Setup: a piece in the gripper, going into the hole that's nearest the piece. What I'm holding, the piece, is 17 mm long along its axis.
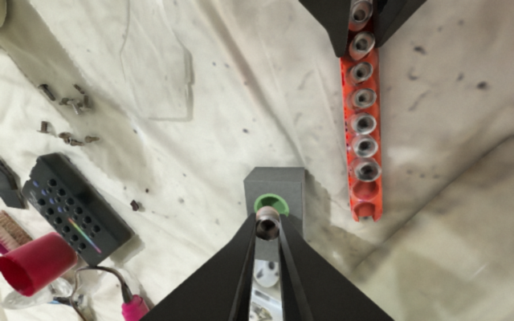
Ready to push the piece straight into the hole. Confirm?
No. Swing the piece's back end 8° left and 17° away from the camera, pivoting on its leading end. Then push it straight in.
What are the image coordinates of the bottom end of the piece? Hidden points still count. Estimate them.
[267, 217]
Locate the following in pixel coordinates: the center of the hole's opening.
[271, 209]
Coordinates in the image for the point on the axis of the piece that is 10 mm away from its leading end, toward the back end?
[267, 223]
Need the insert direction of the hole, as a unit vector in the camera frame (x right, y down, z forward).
[0.27, -0.29, 0.92]
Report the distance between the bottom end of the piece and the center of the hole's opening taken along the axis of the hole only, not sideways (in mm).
10
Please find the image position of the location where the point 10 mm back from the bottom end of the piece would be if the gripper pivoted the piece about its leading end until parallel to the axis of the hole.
[263, 227]
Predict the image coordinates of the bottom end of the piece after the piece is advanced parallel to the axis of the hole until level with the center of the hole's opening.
[271, 208]
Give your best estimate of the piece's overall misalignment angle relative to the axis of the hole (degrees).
19
